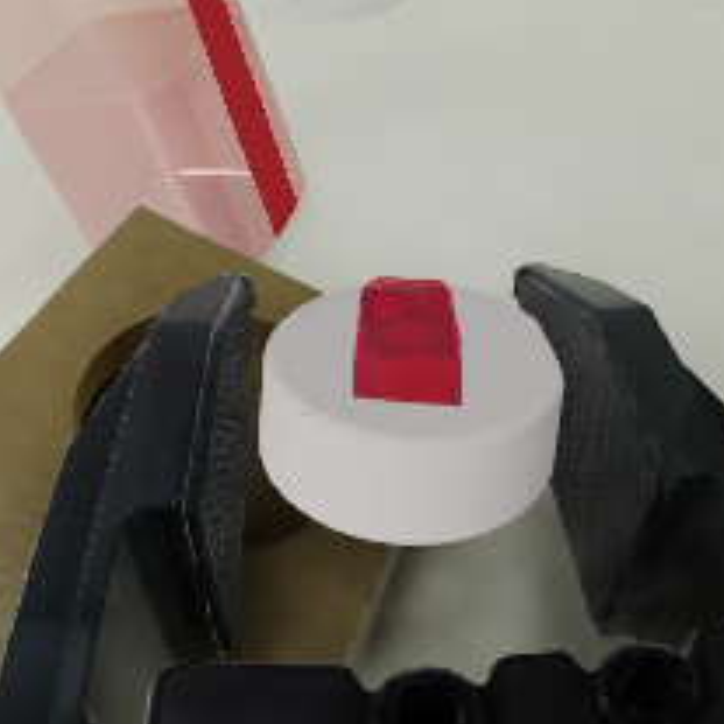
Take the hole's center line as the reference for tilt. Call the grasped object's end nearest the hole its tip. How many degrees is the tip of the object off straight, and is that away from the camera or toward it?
16.1°, toward the camera

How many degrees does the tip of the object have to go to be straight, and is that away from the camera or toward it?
16.1°, away from the camera

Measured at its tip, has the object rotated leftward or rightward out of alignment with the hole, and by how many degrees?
Rightward, 16.8°

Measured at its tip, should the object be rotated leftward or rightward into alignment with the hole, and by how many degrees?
Leftward, 16.8°

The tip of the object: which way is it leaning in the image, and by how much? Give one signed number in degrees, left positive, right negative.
-16.8°

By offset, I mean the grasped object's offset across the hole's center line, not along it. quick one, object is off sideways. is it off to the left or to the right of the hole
to the right
